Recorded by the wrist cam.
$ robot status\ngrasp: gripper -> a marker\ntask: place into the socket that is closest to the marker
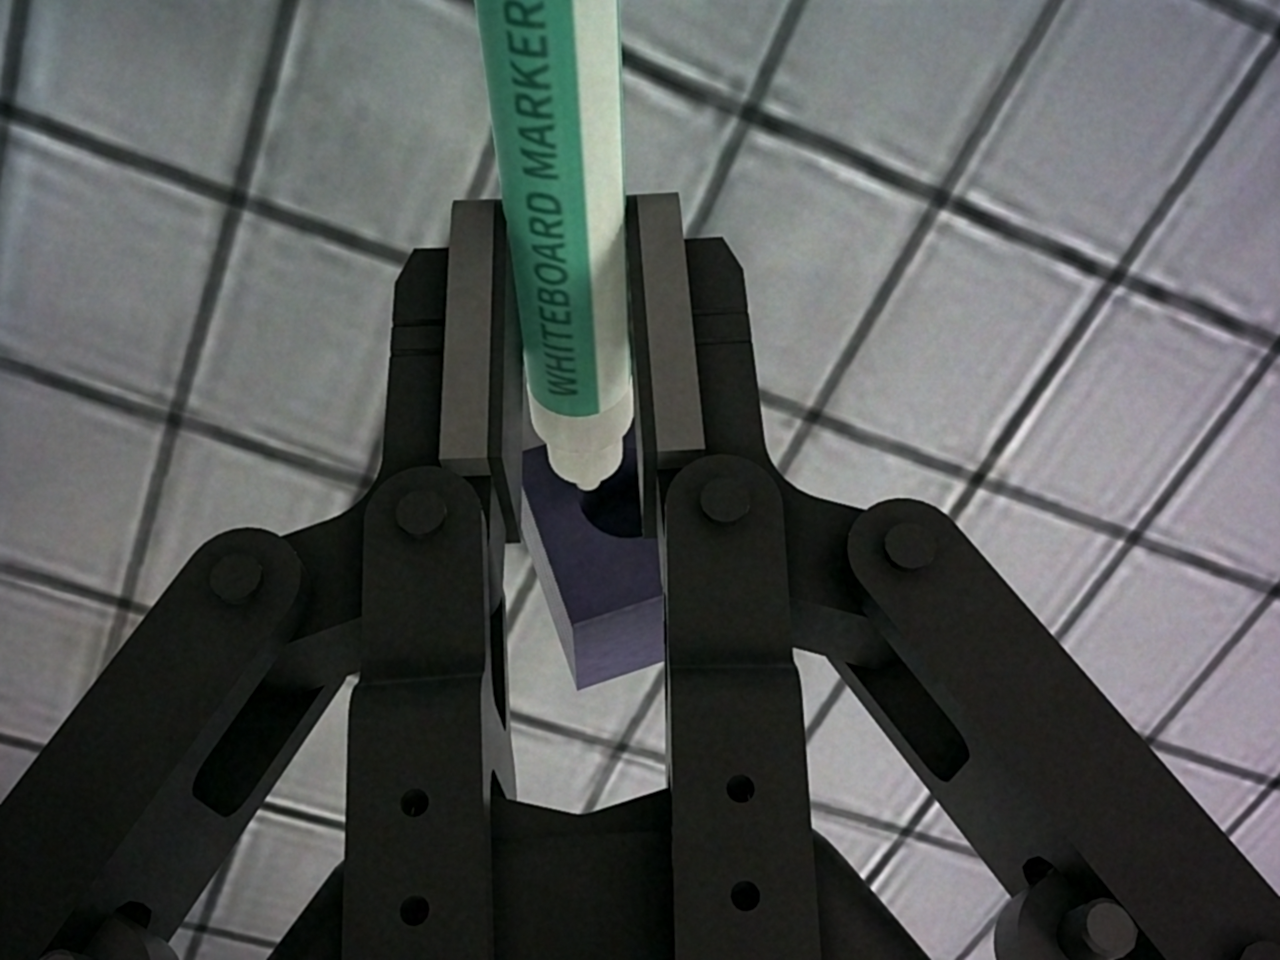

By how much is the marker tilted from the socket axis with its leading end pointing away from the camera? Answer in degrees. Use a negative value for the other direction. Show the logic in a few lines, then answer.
Leading end at [588, 486]
50 mm back along its center line: [569, 260]
If it were straight, that would be at [582, 304]
The difference has a component of 46.5 px further from the camera
At about 6.67 px/mm, that's 46.5 / 6.67 = 7.0 mm
Its back end leans asin(7.0 / 50) = 8° that way, so its leading end points nearer to the camera
Answer: -8
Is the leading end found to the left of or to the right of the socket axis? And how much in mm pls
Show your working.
Leading end at [588, 486], socket at [627, 492]
Gap along the axis ≈ 2.0 mm
Pushed straight in, it lands at [588, 492]
Its miss has a component of 39.2 px to the left
Scale that way ≈ 6.27 px/mm
Offset = 39.2 / 6.27 = 6.3 mm
Answer: left, 6.3 mm
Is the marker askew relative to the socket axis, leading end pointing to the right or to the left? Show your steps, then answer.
Leading end at [588, 486]
50 mm back along its center line: [569, 260]
If it were straight, that would be at [582, 304]
The difference has a component of 13.9 px to the left
At about 8.12 px/mm, that's 13.9 / 8.12 = 1.7 mm
Its back end leans asin(1.7 / 50) = 2° that way, so its leading end points to the right
Answer: right
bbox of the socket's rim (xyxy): [577, 447, 678, 538]
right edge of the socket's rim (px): [678, 492]
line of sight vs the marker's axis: 34°
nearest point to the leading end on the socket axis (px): [628, 486]
